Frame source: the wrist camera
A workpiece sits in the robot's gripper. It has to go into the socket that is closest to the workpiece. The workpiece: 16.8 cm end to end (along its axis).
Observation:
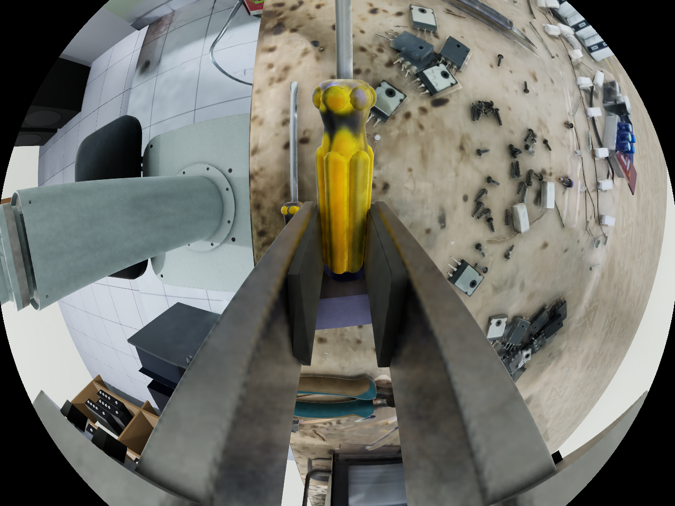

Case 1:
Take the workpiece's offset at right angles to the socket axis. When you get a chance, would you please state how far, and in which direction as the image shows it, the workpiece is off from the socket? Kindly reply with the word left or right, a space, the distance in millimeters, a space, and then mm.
left 0.7 mm

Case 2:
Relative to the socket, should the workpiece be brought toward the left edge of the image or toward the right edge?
It should be brought toward the right edge.

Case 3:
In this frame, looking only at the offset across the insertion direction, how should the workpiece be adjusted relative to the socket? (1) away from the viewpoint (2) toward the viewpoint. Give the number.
1

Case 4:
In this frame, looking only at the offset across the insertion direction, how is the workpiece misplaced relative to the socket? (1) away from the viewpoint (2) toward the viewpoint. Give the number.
2

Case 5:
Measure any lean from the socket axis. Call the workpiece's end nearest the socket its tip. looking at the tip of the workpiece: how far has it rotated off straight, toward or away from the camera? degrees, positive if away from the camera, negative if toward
+5°

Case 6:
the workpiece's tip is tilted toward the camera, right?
no

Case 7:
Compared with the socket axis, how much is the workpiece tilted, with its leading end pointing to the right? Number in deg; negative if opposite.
-1
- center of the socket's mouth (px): (345, 266)
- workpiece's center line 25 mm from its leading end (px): (344, 212)
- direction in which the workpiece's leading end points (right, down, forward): [0.01, 0.76, 0.65]
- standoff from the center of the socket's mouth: 3.7 mm
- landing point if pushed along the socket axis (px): (343, 269)
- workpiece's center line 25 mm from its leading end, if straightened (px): (343, 209)
